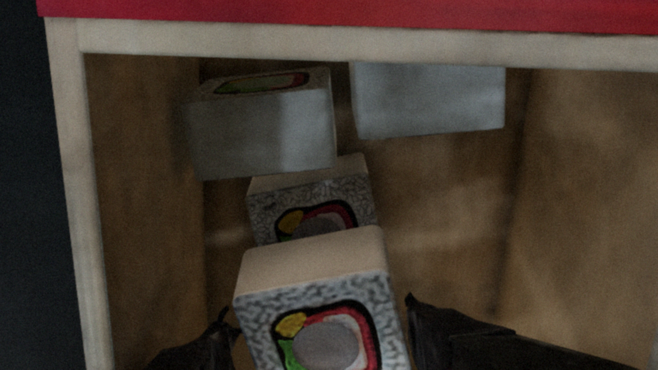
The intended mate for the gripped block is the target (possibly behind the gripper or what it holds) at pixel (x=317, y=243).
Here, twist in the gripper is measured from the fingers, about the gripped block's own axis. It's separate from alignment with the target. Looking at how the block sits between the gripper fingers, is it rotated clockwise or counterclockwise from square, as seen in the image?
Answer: Counterclockwise
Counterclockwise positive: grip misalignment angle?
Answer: +10°
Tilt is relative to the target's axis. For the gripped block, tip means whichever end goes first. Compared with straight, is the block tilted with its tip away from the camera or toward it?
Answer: It's tilted with its tip toward the camera.
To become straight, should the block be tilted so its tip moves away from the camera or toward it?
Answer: It should be tilted so its tip moves away from the camera.
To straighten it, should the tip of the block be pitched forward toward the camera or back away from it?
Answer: The tip should be pitched back away from the camera.
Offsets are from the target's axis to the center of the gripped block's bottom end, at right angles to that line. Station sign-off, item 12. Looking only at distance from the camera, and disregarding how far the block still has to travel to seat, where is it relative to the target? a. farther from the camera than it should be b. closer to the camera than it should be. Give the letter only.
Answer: a
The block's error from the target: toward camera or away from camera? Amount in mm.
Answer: Away from camera, 6 mm.
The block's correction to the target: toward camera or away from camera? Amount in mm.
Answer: Toward camera, 6 mm.
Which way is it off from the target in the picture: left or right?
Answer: Right
